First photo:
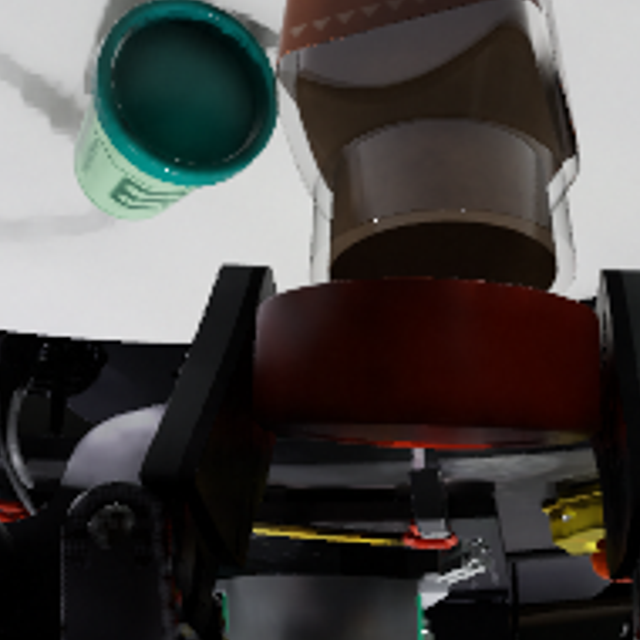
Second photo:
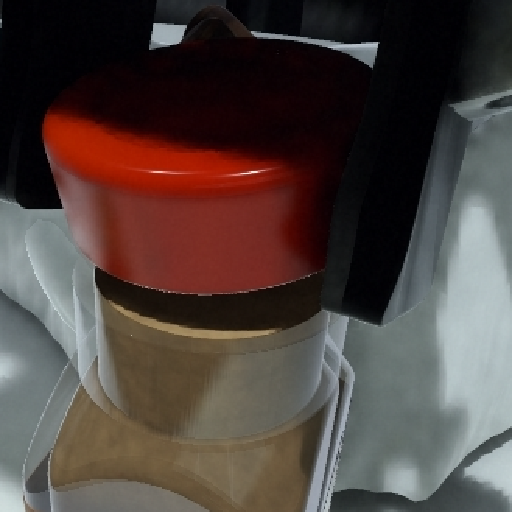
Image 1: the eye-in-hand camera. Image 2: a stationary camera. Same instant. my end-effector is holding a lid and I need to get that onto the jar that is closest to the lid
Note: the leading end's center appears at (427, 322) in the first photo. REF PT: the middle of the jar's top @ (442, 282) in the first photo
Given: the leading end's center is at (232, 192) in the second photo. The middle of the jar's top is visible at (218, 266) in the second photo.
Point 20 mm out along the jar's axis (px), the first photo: (448, 416)
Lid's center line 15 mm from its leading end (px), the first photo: (424, 437)
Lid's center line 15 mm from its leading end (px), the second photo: (219, 93)
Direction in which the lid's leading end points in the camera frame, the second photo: [0.03, 0.80, 0.60]
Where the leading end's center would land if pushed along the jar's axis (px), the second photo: (229, 246)
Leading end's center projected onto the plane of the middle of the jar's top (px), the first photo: (426, 263)
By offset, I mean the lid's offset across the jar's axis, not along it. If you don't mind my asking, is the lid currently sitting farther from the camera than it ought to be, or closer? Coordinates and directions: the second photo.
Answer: farther
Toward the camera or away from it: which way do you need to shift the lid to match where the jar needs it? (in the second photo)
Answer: Toward
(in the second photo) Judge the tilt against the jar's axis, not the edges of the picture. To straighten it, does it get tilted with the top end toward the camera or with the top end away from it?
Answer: Top away
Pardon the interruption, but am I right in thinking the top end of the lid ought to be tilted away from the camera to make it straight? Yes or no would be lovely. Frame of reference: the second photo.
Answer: Yes
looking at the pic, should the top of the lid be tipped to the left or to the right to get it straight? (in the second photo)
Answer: right
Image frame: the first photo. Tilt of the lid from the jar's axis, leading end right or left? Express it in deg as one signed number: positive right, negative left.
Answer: 3.5
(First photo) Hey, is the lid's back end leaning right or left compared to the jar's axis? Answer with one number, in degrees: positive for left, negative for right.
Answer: 3.5
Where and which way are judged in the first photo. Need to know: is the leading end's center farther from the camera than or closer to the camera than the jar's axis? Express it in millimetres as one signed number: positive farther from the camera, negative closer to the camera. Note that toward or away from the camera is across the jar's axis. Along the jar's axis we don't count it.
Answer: -6
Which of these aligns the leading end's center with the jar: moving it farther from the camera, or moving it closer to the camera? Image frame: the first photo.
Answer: Farther
